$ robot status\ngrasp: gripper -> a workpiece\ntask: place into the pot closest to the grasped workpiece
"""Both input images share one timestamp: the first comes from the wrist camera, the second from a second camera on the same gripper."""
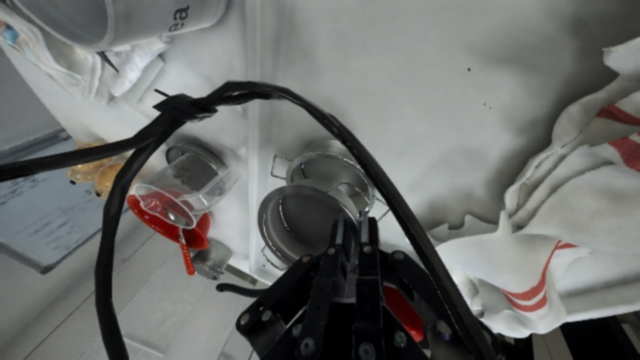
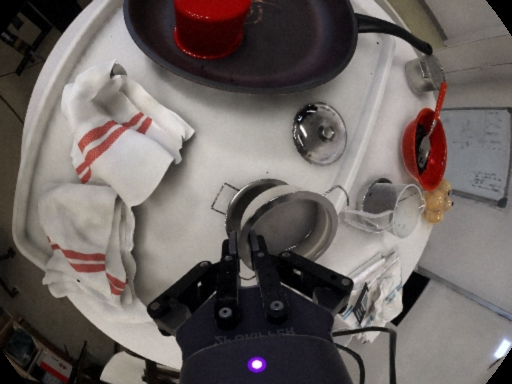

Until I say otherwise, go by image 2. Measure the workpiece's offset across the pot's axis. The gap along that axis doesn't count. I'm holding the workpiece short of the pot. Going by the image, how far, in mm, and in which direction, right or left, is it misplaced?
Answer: 4.8 mm, right

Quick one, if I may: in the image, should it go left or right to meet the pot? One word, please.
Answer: left

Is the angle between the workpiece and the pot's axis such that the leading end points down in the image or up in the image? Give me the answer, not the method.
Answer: up

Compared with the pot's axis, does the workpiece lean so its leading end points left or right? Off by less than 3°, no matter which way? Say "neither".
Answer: neither

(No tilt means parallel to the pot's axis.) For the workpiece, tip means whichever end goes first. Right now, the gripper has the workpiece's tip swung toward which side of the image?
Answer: Right

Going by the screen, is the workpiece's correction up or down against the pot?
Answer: The correction is down on the screen.

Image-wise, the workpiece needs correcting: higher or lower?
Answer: Lower
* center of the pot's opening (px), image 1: (328, 191)
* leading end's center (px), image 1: (317, 216)
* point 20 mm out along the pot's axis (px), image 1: (322, 205)
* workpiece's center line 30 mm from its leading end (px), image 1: (306, 235)
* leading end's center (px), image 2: (281, 221)
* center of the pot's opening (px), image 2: (267, 221)
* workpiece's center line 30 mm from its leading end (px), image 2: (291, 240)
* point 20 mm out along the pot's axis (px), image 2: (273, 226)
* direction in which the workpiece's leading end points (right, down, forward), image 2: [-0.22, -0.44, 0.87]
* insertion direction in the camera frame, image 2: [-0.26, -0.15, 0.95]
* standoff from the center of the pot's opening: 28.8 mm
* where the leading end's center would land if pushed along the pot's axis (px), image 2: (272, 214)
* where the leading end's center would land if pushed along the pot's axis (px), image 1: (325, 196)

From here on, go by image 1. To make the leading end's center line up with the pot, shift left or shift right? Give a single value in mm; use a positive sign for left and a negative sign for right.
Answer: -1.1
